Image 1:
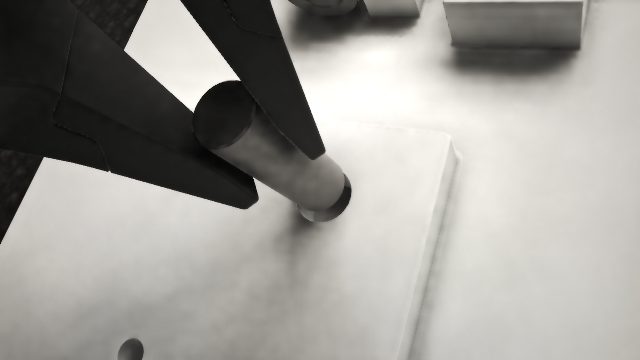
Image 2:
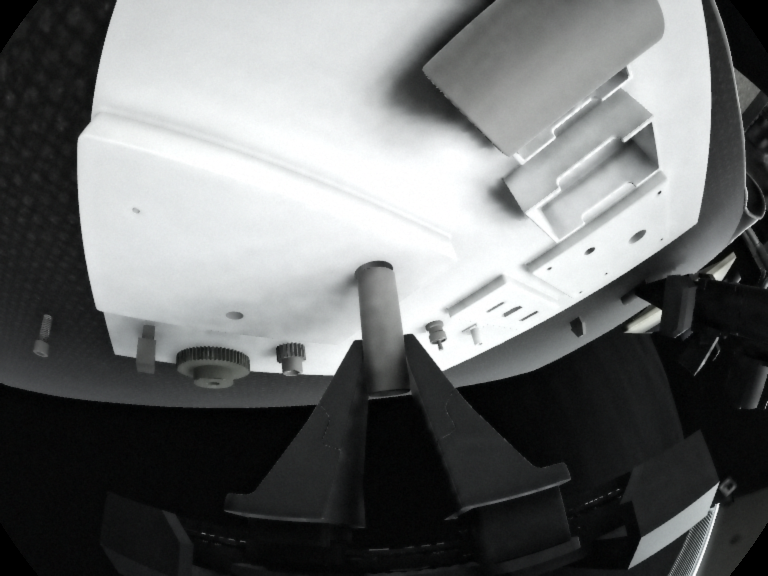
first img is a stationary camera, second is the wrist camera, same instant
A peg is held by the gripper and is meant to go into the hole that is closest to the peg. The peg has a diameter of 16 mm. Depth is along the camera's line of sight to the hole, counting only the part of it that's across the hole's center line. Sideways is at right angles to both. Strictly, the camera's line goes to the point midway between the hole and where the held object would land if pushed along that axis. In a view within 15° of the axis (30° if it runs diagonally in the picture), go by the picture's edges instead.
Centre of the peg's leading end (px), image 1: (319, 184)
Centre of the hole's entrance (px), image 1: (323, 194)
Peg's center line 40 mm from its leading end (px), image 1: (245, 130)
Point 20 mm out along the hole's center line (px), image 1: (296, 164)
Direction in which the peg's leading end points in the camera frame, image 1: [0.41, 0.31, 0.86]
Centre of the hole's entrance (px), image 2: (373, 272)
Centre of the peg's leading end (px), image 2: (376, 275)
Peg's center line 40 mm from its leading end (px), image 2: (386, 369)
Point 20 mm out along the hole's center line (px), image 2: (382, 313)
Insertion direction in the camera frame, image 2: [-0.20, -0.85, 0.48]
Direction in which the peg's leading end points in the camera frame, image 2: [-0.11, -0.89, 0.44]
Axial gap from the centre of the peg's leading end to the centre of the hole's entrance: 3 mm
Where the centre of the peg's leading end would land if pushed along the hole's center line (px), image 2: (374, 270)
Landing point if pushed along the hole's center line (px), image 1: (322, 188)

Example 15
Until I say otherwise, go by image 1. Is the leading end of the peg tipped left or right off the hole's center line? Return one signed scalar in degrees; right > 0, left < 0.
6

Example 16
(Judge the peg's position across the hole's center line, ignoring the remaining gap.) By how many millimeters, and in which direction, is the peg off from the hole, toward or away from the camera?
2 mm away from the camera

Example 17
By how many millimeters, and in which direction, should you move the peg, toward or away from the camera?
2 mm toward the camera

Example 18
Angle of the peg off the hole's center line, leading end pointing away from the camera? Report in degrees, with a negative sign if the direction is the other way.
2

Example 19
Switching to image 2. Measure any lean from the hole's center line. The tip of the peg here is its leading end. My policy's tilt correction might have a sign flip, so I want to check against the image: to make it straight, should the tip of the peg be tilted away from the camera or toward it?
The tip should be tilted away from the camera.

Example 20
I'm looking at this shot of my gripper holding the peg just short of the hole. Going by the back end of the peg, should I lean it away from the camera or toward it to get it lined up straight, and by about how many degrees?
Toward the camera, 3°
